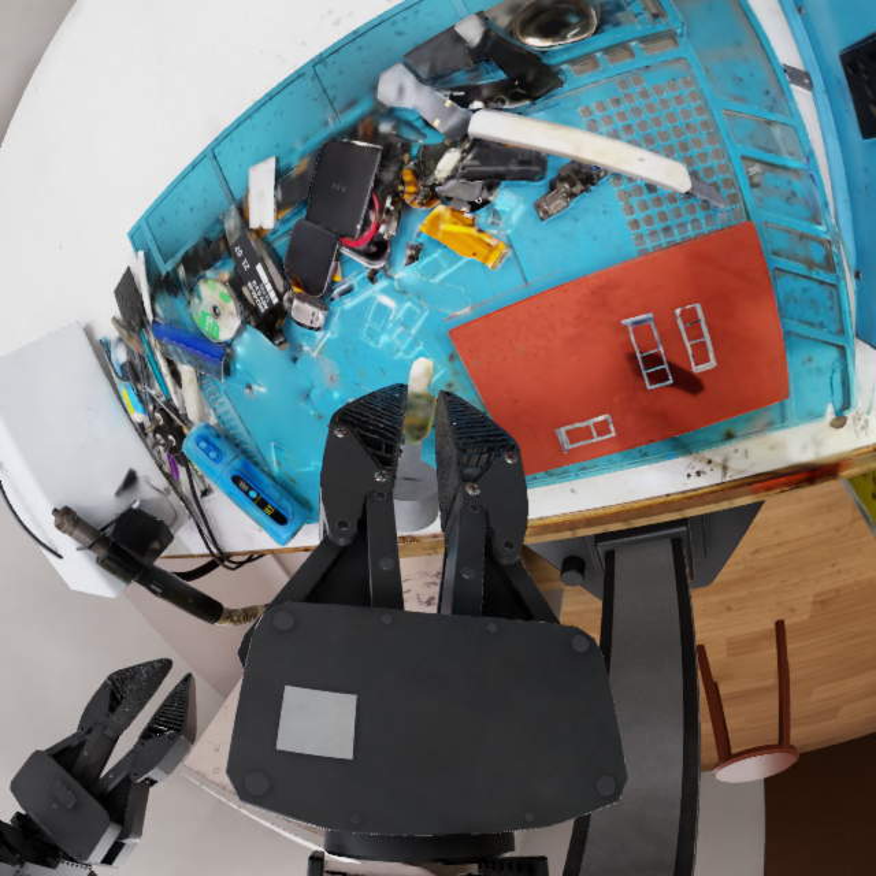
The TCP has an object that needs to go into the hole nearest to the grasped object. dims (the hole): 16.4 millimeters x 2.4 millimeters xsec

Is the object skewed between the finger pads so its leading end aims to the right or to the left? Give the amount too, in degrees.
7° right
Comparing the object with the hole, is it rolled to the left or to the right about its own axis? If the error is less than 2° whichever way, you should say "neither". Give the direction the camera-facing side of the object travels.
Right
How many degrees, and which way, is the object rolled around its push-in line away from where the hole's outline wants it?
7° counterclockwise.
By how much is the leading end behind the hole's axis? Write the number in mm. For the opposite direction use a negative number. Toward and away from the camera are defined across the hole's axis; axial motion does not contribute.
3.3
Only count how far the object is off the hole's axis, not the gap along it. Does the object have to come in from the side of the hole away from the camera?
Yes
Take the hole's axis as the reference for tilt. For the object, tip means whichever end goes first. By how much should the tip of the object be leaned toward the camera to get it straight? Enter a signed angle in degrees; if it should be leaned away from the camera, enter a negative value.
-3°
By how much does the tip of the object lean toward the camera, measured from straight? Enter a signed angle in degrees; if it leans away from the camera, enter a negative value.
3°
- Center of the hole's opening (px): (407, 478)
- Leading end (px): (413, 444)
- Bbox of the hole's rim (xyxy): [391, 476, 423, 481]
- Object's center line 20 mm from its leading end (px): (416, 407)
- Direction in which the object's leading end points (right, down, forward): [-0.09, 0.86, 0.50]
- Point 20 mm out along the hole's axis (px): (408, 446)
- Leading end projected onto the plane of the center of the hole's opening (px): (412, 475)
